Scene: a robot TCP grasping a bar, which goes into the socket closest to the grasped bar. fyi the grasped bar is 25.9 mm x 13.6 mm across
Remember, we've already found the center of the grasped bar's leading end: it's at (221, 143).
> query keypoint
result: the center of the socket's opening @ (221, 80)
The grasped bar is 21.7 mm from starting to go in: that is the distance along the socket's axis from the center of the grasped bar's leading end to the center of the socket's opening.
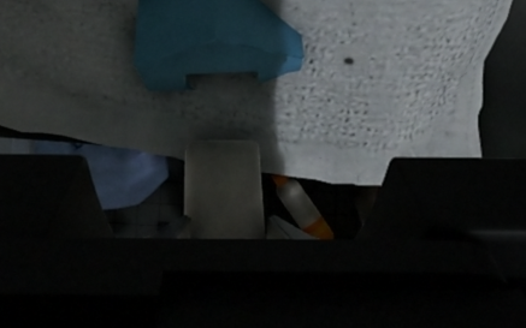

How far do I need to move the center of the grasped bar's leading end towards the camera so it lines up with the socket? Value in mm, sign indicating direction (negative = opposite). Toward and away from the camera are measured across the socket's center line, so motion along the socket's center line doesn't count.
6.3
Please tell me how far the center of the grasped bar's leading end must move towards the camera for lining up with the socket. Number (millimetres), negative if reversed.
6.3
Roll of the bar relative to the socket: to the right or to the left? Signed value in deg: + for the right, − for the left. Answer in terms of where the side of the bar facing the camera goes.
8.6
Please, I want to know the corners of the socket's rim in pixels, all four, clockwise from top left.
(180, 74), (259, 70), (258, 86), (186, 89)
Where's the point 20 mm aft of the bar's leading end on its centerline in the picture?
(223, 201)
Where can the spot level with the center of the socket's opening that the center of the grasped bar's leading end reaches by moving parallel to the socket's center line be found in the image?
(220, 87)
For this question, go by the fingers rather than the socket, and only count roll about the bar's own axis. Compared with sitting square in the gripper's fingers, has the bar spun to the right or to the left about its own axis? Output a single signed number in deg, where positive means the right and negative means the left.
6.0
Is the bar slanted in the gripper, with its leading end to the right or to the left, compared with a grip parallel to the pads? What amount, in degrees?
3.4° left
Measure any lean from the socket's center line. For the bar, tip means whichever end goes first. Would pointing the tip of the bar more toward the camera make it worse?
No
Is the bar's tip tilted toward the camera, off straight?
No.
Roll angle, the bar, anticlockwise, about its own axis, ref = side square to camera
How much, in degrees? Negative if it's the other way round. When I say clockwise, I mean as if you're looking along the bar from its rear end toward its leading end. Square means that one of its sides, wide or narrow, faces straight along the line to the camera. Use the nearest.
-6.3
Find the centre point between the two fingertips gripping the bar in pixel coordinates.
(227, 226)
